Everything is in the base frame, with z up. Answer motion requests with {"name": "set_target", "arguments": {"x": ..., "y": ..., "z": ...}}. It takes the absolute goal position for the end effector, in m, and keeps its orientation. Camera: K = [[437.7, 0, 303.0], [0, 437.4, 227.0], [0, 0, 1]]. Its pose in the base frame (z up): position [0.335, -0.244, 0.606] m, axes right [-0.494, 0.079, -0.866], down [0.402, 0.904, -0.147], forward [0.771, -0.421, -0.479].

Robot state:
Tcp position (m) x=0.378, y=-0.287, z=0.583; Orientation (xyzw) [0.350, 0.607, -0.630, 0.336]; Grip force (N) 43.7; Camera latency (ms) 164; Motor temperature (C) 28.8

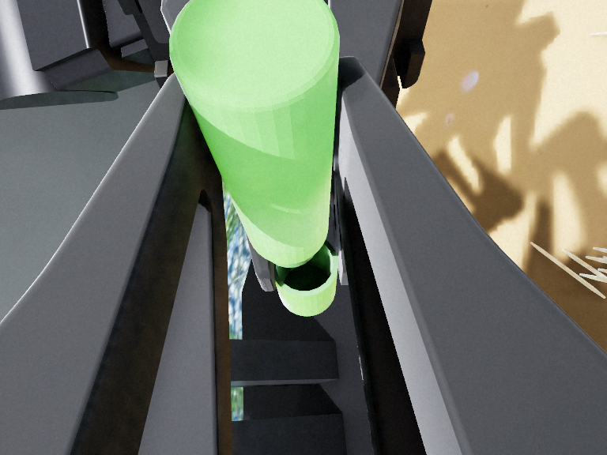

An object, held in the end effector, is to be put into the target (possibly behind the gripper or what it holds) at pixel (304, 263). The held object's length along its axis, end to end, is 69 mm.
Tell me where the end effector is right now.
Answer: x=0.378, y=-0.287, z=0.583
